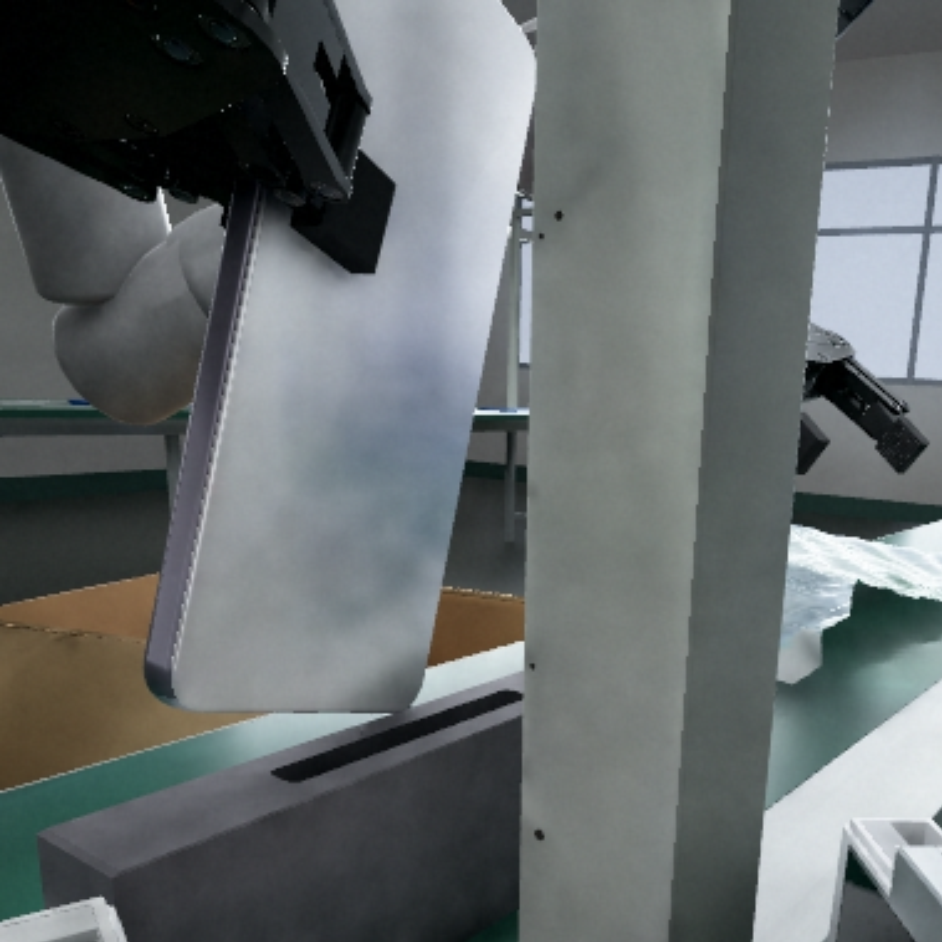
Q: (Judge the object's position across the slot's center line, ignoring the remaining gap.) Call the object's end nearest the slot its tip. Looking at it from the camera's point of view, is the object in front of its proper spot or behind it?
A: front
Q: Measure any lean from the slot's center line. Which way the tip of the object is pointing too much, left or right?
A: It points too much to the left.
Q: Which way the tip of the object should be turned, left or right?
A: It should be turned to the right.
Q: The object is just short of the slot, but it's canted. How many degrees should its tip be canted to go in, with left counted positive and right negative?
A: -11°
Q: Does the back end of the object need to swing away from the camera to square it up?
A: No
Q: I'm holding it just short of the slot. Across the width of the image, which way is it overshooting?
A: To the left.
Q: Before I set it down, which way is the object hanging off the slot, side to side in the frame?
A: Left
